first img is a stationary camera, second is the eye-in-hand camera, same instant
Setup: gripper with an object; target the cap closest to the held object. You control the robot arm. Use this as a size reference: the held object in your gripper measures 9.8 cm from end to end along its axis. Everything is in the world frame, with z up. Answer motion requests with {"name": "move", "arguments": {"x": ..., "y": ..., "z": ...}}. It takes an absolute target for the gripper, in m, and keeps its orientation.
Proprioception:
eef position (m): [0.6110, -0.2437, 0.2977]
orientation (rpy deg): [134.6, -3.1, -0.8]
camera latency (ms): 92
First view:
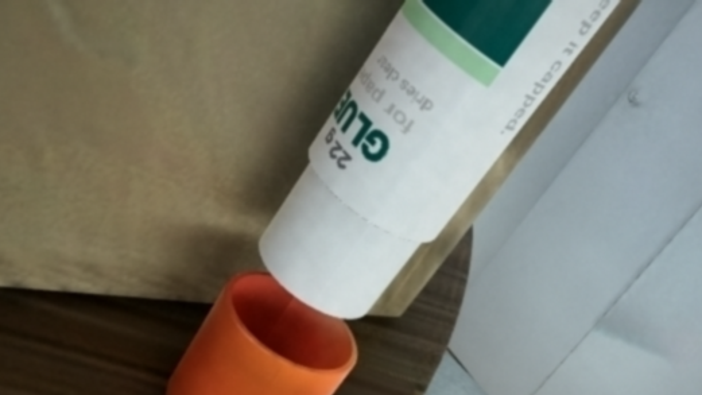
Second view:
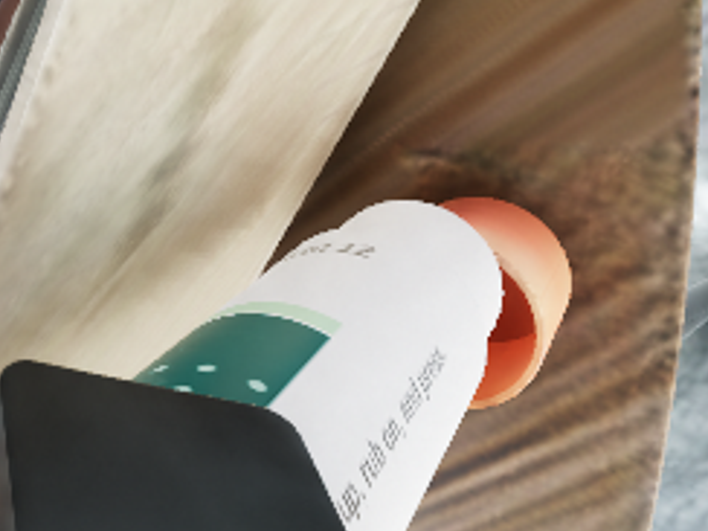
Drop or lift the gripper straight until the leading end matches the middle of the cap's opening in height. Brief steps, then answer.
Now at [0.6110, -0.2437, 0.2977]
Move by [0.0000, 0.0000, -0.0061]
x: 0.6110 + 0.0000 = 0.6110
y: -0.2437 + 0.0000 = -0.2437
z: 0.2977 - 0.0061 = 0.2916
Answer: {"name": "move", "arguments": {"x": 0.6110, "y": -0.2437, "z": 0.2916}}

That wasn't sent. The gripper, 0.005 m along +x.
{"name": "move", "arguments": {"x": 0.6160, "y": -0.2437, "z": 0.2977}}
